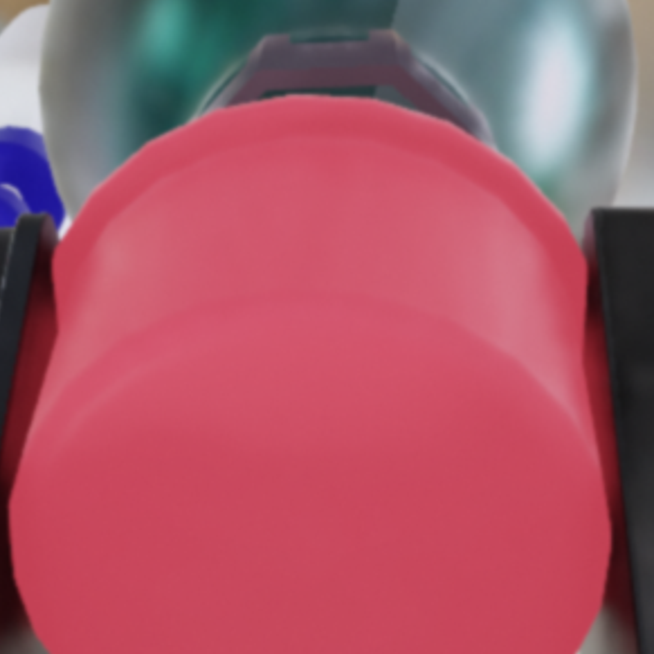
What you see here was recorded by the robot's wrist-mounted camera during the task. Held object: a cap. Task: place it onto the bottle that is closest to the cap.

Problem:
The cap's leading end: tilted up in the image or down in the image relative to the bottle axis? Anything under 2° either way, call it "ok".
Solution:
up

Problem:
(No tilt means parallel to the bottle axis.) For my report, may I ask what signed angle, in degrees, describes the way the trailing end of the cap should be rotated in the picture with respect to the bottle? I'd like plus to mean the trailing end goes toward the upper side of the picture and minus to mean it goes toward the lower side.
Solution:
+12°
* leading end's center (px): (319, 352)
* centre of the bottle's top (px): (336, 235)
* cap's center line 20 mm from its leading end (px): (307, 561)
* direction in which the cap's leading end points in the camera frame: [0.04, -0.53, 0.84]
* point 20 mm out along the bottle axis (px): (333, 318)

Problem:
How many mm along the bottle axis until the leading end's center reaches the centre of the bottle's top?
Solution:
Can't tell exactly from nearly end-on: roughly 20 to 34 mm. A look from the side would help.
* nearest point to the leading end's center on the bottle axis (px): (331, 354)
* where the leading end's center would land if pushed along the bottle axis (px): (326, 234)
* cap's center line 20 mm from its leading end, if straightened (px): (311, 484)
